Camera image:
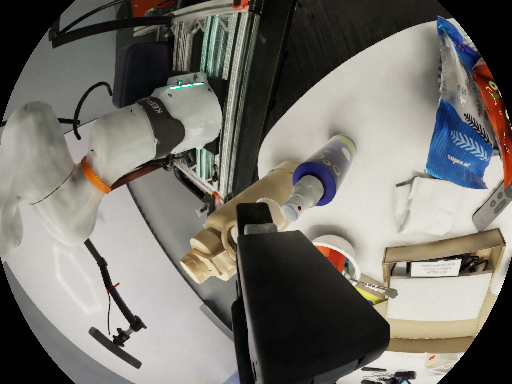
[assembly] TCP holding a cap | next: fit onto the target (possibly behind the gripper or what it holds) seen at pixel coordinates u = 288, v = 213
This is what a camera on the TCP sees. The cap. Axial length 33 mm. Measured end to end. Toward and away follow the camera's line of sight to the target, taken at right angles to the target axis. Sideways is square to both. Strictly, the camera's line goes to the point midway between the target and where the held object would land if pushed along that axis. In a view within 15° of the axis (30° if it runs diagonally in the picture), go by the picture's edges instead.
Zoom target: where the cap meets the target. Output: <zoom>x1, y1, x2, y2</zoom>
<zoom>220, 140, 320, 240</zoom>
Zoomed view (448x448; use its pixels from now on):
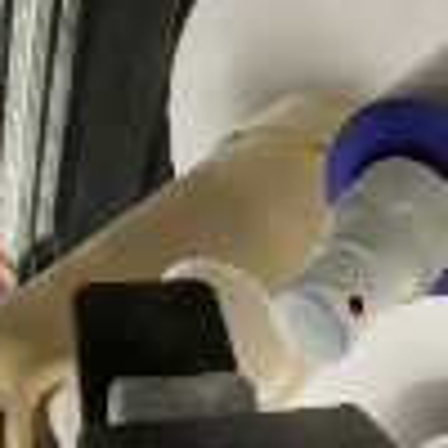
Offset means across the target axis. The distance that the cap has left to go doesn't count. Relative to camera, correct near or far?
Far
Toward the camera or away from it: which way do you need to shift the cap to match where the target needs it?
Away
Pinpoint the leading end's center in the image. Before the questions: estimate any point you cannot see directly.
(225, 328)
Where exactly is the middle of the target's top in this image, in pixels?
(308, 328)
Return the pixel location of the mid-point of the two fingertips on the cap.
(131, 355)
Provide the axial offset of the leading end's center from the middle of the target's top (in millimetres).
16.9
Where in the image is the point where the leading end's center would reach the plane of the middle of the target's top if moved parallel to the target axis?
(277, 278)
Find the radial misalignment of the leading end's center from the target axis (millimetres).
11.3
